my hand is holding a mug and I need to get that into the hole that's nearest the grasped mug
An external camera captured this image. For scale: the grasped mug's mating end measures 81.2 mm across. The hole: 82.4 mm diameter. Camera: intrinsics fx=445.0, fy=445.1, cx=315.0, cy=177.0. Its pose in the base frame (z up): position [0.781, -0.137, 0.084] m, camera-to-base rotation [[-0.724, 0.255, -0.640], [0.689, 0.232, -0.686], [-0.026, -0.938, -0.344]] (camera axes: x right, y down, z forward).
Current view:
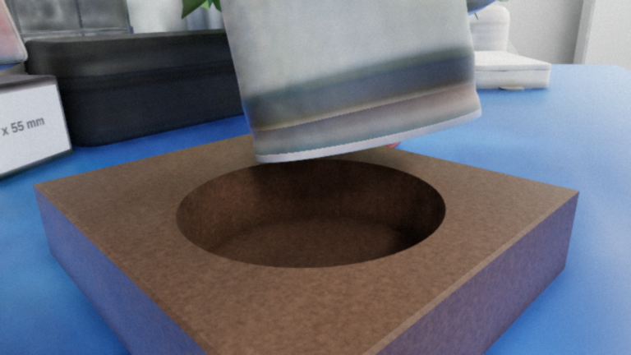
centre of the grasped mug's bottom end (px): (364, 135)
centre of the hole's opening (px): (310, 198)
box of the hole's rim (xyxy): [175, 159, 445, 267]
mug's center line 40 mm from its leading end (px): (342, 22)
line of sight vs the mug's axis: 85°
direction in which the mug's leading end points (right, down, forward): [0.21, 0.96, 0.16]
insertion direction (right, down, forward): [0.03, 0.94, 0.34]
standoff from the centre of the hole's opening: 13.3 mm
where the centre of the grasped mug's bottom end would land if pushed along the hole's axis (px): (364, 169)

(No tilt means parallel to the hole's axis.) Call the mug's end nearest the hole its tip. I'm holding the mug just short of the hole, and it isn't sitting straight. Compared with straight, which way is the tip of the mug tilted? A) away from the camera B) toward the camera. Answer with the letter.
B

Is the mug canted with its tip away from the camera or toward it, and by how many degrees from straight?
Tip toward the camera, 10°

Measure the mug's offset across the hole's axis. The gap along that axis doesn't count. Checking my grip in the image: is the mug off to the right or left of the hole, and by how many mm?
Right, 18.5 mm

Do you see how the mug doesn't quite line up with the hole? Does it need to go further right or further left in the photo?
It needs to go further left.

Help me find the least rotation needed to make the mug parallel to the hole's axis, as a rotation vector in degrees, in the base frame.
[-15, -1, 0]

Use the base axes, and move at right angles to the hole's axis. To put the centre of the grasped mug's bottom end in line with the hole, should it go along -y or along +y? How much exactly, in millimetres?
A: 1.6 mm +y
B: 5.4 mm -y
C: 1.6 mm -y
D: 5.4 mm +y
D

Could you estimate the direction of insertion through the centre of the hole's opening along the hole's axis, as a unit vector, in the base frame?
[0.00, 0.00, -1.00]

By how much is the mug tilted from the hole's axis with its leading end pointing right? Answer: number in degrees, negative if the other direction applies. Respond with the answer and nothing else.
+11

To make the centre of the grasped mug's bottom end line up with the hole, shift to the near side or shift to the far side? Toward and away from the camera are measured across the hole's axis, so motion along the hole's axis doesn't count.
near side
